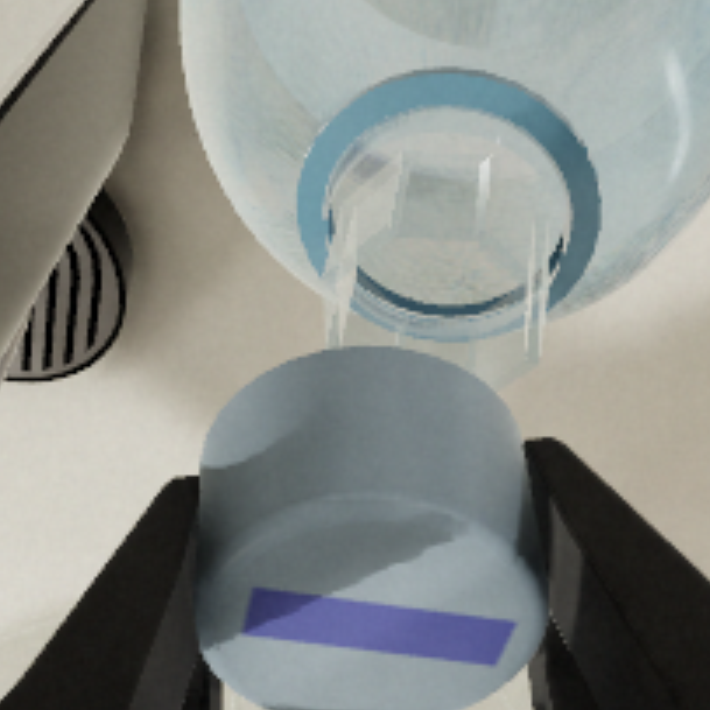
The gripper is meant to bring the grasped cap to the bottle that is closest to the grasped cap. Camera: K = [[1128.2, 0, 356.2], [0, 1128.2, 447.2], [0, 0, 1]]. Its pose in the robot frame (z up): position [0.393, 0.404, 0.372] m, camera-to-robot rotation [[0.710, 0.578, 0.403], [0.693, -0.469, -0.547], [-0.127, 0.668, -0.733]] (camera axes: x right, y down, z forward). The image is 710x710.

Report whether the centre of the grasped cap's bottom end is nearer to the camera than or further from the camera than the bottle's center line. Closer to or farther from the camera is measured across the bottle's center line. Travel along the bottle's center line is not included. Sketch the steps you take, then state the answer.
Leading end at [363, 477], bottle at [432, 321]
Gap along the axis ≈ 17.7 mm
Pushed straight on, it lands at [385, 354]
Its miss has a component of 39.8 px further from the camera
Scale that way ≈ 8.22 px/mm
Offset = 39.8 / 8.22 = 4.8 mm
=> further

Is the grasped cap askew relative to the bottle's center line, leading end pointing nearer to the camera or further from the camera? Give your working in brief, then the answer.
Leading end at [363, 477]
10 mm back along its center line: [368, 561]
If it were straight, that would be at [348, 561]
The difference has a component of 2.4 px nearer to the camera
At about 8.21 px/mm, that's 2.4 / 8.21 = 0.3 mm
Its rear end leans asin(0.3 / 10) = 2° that way, so its leading end points further from the camera
=> further

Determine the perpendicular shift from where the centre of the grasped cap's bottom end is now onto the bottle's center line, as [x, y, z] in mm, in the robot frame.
[0.1, 6.3, 0.0]

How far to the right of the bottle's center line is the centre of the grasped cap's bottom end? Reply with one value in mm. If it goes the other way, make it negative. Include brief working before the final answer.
Leading end at [363, 477], bottle at [432, 321]
Gap along the axis ≈ 17.7 mm
Pushed straight on, it lands at [385, 354]
Its miss has a component of 41.7 px to the left
Scale that way ≈ 10.24 px/mm
Offset = 41.7 / 10.24 = 4.1 mm
=> -4.1

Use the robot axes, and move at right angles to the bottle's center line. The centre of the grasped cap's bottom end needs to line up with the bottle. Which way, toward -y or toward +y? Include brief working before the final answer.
Move to the right ≈ 4.1 mm, along [0.78, 0.63, 0.00]
Move further from the camera ≈ -4.8 mm, along [0.63, -0.78, 0.00]
y: 4.1 × 0.63 + -4.8 × -0.78 = 6.3 mm
=> +y

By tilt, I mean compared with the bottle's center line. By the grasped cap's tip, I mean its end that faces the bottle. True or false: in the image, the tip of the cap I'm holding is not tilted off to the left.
False

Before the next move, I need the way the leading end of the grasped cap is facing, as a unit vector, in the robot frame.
[-0.11, -0.12, -0.99]

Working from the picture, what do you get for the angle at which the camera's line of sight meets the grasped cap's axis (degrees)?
43

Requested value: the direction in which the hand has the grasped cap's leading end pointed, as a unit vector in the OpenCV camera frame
[-0.04, -0.66, 0.75]

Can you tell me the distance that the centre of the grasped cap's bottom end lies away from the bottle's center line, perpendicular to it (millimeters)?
6.3
